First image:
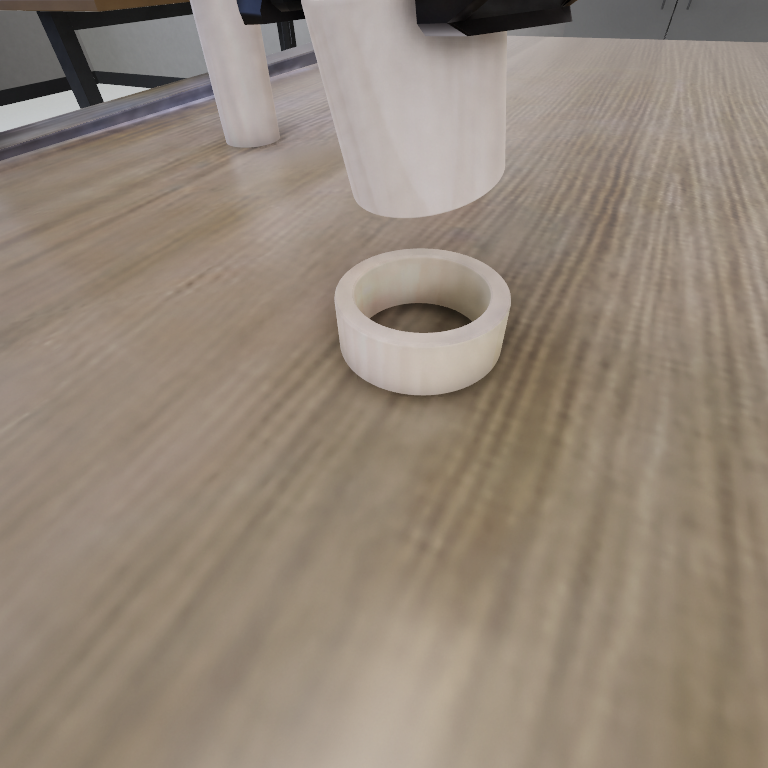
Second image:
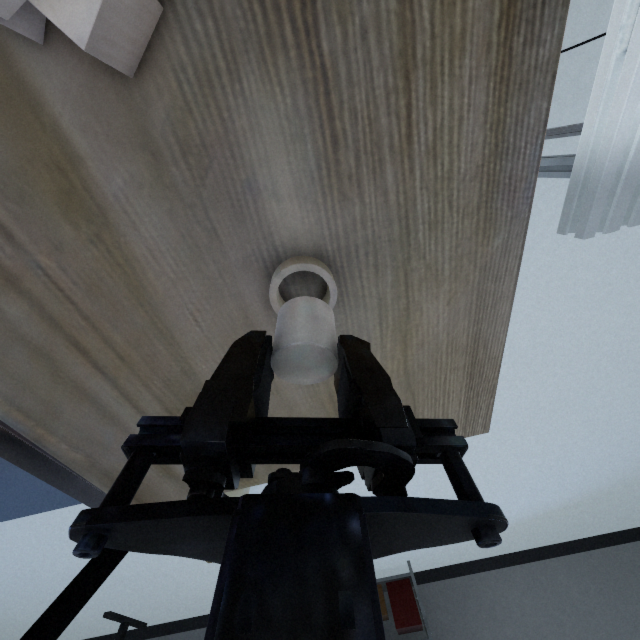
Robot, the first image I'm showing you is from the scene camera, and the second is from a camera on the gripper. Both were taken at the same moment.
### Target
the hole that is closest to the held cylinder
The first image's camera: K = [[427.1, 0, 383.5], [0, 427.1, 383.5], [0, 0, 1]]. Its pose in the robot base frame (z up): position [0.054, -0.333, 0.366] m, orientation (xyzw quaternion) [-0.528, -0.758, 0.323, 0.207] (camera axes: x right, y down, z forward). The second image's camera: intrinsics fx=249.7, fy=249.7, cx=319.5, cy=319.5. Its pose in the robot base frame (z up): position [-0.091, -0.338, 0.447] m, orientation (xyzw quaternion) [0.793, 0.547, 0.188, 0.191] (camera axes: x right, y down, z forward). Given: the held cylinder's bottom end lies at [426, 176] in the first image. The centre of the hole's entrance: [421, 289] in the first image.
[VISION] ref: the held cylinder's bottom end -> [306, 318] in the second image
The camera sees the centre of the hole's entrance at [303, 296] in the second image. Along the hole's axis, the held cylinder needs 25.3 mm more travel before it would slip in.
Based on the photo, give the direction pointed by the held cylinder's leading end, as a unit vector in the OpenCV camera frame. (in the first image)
[0.20, 0.61, 0.76]
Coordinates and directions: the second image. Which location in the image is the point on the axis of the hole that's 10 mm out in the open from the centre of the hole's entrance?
[304, 304]
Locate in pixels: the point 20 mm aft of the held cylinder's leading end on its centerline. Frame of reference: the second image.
[305, 348]
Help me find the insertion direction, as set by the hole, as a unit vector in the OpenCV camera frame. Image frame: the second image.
[-0.09, -0.51, 0.86]
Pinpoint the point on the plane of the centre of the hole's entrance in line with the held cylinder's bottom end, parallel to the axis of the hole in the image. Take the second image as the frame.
[304, 297]
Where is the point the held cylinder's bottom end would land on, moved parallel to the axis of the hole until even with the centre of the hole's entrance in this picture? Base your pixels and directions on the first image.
[421, 290]
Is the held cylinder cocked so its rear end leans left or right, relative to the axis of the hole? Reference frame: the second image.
left
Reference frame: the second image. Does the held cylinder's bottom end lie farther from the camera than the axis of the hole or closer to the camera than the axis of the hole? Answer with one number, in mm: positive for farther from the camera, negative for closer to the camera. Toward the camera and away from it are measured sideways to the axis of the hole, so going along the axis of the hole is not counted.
+0.5
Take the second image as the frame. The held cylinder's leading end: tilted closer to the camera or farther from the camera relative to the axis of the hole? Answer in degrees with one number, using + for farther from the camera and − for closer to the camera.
-11
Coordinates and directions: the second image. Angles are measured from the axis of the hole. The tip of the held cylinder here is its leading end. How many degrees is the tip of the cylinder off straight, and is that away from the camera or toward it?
11°, toward the camera
